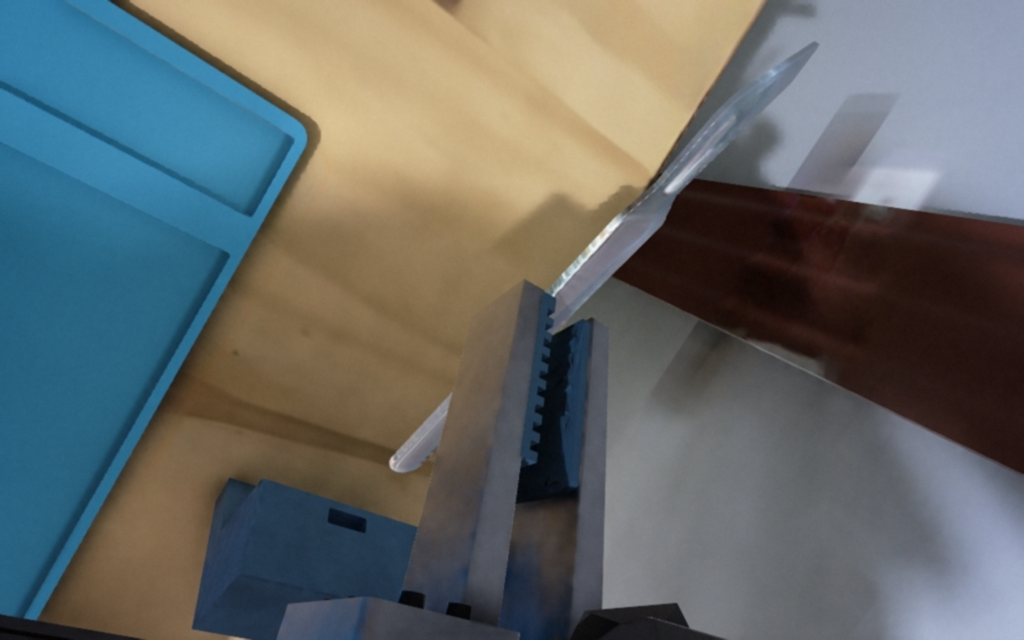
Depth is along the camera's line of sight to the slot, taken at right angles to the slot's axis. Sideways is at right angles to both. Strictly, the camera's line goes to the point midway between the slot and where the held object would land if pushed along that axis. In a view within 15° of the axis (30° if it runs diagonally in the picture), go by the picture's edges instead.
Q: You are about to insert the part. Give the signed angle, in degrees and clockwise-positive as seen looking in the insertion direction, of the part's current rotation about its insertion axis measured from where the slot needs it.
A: -8°

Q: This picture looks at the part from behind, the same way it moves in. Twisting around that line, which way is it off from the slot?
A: Counterclockwise.

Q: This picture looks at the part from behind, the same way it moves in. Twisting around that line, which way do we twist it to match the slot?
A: Clockwise.

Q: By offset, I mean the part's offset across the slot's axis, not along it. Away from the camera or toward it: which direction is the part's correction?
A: Toward the camera.

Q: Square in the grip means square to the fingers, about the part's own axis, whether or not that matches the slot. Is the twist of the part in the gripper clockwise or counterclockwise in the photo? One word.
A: counterclockwise

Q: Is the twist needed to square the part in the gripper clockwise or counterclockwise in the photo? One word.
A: clockwise

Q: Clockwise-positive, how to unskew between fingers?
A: +10°

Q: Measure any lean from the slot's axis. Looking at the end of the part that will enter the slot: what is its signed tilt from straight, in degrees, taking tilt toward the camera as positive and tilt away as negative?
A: -6°

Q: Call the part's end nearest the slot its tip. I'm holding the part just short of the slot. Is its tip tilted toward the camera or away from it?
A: Away from the camera.
